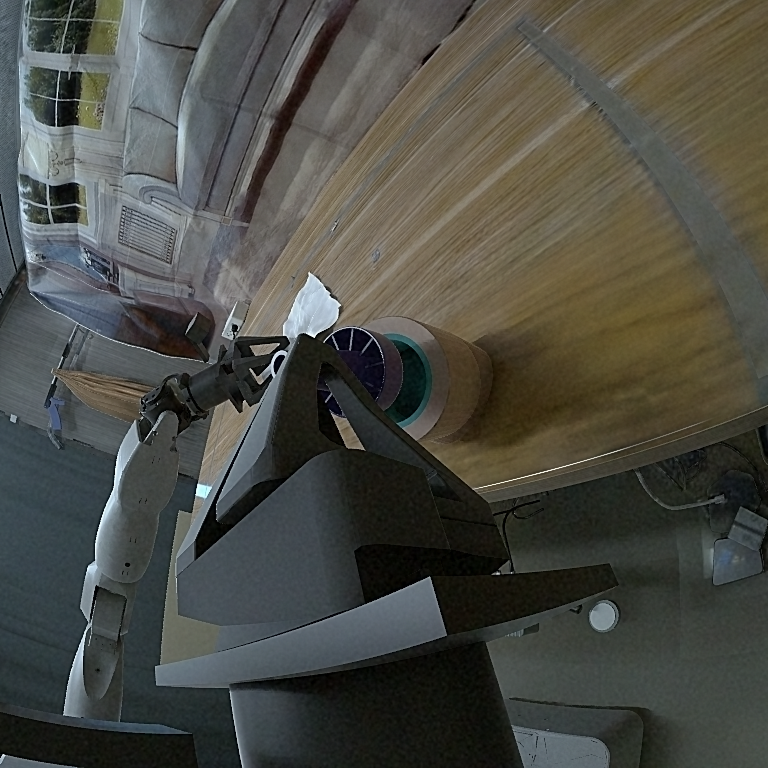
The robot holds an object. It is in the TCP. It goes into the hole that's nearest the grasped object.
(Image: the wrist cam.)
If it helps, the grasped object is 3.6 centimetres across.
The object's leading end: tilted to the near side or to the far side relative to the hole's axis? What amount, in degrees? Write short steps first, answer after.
Leading end at x=369, y=374
10 mm back along its center line: x=355, y=372
If it were straight, that would be at x=355, y=372
The difference has a component of 0.4 px to the far side
At about 2.02 px/mm, that's 0.4 / 2.02 = 0.2 mm
Its back end leans asin(0.2 / 10) = 1° that way, so its leading end points to the near side
So: 1° to the near side

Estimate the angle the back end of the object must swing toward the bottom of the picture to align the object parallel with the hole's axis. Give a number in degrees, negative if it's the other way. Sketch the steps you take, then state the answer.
Leading end at x=369, y=374
10 mm back along its center line: x=355, y=372
If it were straight, that would be at x=355, y=372
The difference has a component of 0.2 px toward the top of the picture
At about 2.5 px/mm, that's 0.2 / 2.5 = 0.1 mm
Its back end leans asin(0.1 / 10) = 1° that way, so its leading end points toward the bottom of the picture
So: 1

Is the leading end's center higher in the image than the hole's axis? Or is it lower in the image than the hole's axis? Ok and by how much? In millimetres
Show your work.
Leading end at x=369, y=374, hole at x=388, y=381
Gap along the axis ≈ 16.1 mm
Pushed straight in, it lands at x=389, y=375
Its miss has a component of 6.2 px toward the top of the picture
Scale that way ≈ 2.2 px/mm
Offset = 6.2 / 2.2 = 2.8 mm
So: 2.8 mm higher

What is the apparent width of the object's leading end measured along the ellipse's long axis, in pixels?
82

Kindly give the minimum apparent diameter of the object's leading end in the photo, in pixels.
67

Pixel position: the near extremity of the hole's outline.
x=426, y=384

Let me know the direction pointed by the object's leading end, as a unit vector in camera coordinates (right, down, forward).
[0.54, 0.03, 0.84]

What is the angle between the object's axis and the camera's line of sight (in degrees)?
35

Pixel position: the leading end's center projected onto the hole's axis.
x=368, y=380
